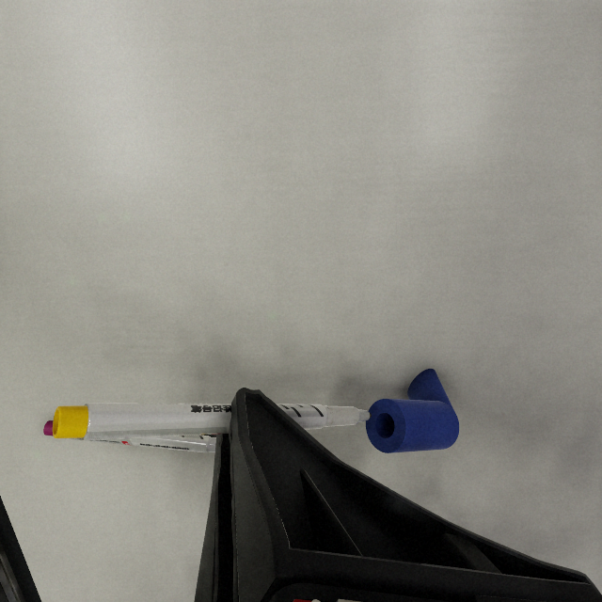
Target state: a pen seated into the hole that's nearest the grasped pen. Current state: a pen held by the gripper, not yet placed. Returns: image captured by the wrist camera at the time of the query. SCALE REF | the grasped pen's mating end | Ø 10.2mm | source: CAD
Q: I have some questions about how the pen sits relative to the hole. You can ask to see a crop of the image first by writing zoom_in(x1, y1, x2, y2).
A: zoom_in(300, 370, 400, 470)
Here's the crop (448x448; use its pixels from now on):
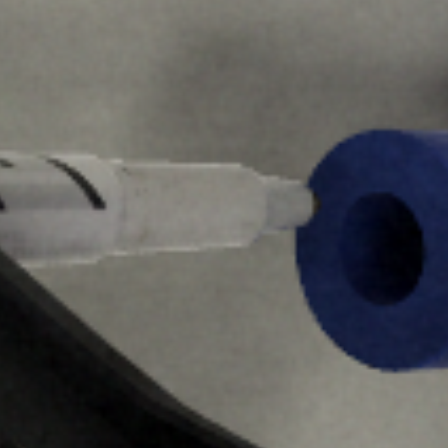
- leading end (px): (315, 203)
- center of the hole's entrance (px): (381, 248)
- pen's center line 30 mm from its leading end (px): (100, 208)
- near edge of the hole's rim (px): (424, 248)
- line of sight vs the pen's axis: 42°
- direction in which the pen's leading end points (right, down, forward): [0.78, 0.15, 0.61]
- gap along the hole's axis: 2.4 mm
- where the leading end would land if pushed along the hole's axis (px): (330, 203)
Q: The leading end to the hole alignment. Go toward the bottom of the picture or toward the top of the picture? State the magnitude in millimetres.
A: down, 4.5 mm
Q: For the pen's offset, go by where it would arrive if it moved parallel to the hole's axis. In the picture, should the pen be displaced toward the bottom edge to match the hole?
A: Yes
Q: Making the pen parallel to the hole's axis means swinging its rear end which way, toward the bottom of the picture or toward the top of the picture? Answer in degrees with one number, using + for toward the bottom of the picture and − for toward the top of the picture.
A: -1
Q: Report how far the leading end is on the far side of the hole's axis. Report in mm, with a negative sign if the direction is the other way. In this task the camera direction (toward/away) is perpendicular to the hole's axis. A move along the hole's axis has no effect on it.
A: 6.5
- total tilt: 1°
